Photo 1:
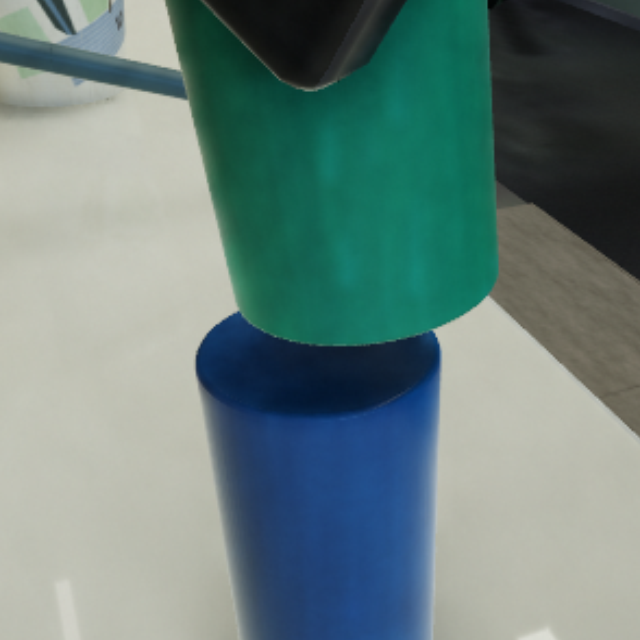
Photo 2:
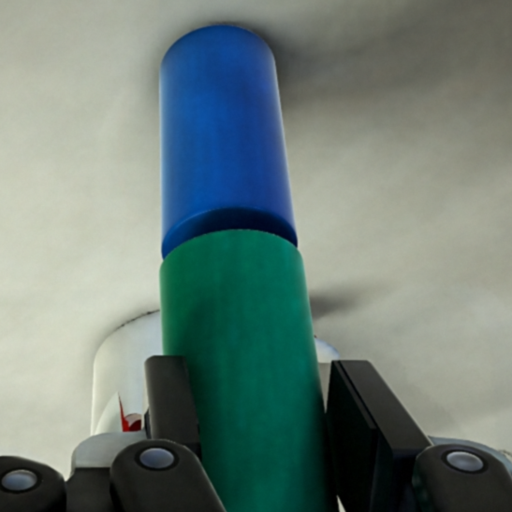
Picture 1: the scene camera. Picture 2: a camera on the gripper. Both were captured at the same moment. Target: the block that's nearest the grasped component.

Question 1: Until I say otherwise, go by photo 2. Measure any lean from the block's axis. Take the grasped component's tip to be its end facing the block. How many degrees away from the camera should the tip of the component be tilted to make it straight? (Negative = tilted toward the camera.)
6°
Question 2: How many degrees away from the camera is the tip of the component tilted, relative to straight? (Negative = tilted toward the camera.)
-6°
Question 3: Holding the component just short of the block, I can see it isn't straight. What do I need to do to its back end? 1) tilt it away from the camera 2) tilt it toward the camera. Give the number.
2
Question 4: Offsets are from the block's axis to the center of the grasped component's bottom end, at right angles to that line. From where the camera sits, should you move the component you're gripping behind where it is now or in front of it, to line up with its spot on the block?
Behind
